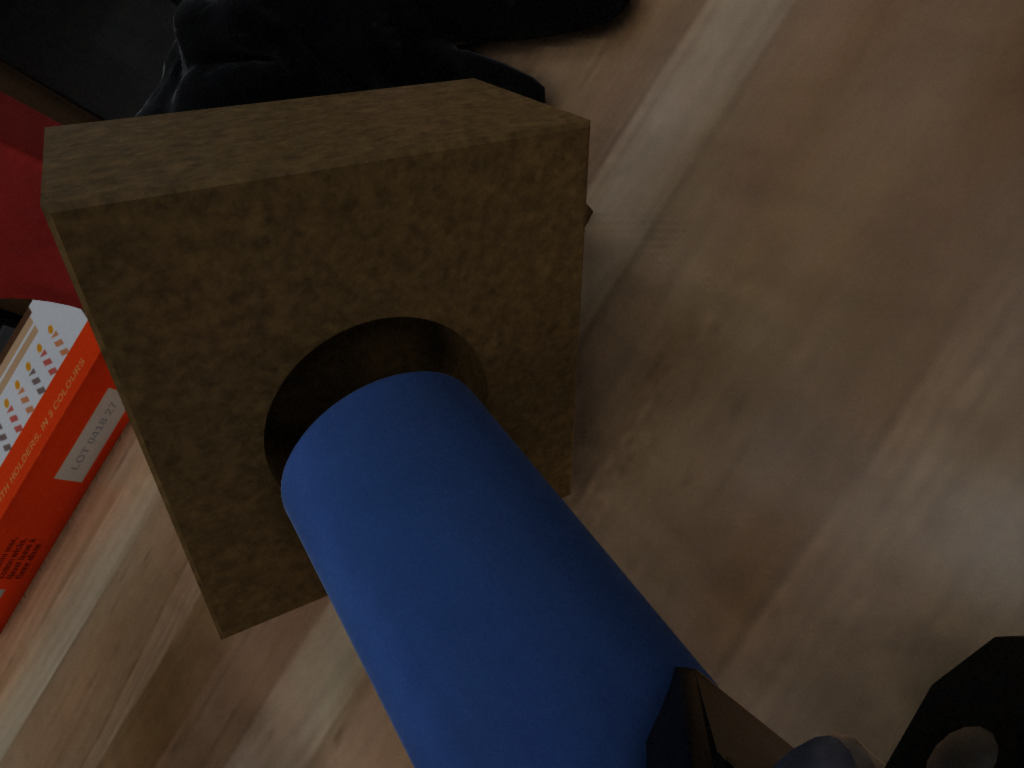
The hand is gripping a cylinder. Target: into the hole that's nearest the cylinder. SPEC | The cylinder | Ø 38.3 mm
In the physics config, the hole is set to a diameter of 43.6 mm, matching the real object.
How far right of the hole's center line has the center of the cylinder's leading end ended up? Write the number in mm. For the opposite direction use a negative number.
-3
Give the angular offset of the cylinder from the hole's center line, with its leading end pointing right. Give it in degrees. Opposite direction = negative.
-1
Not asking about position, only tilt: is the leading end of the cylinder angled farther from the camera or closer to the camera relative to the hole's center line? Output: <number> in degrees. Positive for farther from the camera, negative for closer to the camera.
-12
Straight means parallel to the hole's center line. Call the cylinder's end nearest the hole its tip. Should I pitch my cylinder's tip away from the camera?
Yes.
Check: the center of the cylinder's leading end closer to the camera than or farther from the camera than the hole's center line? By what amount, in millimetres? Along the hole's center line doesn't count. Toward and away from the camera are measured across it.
0 mm
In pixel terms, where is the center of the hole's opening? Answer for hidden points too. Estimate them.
[384, 422]
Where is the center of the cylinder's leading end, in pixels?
[384, 453]
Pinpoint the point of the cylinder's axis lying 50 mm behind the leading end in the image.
[546, 697]
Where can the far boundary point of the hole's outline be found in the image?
[427, 491]
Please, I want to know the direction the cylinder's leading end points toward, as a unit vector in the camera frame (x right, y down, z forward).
[-0.55, -0.61, 0.57]
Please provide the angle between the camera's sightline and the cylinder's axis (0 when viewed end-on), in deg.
53°
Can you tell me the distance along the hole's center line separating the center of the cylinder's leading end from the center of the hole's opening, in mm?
7 mm
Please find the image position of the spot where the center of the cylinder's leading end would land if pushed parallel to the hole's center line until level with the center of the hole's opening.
[371, 431]
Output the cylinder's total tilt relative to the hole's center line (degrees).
12°
